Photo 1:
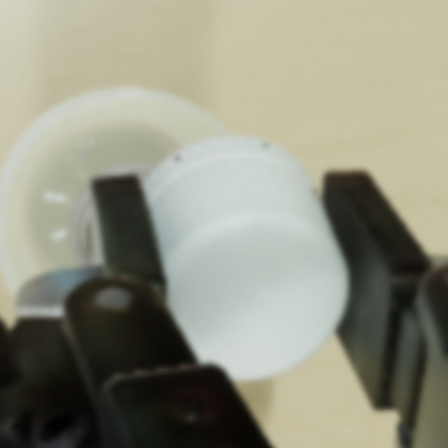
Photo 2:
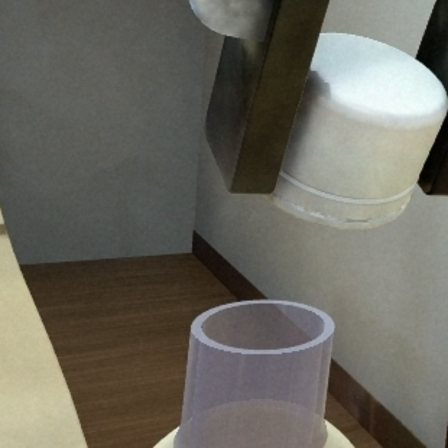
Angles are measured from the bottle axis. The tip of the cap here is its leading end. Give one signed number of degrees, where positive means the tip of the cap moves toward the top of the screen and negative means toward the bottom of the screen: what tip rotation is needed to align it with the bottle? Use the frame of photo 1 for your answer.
-26.4

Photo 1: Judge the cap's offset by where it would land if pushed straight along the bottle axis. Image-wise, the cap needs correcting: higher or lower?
Lower

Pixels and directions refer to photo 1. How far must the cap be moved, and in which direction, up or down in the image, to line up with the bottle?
4.1 mm down

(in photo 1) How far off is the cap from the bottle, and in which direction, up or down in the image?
4.1 mm up

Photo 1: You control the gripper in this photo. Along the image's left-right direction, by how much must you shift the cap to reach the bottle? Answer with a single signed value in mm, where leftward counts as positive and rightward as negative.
+11.4 mm

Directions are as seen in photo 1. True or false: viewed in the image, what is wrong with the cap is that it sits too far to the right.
True

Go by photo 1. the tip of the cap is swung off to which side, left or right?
left
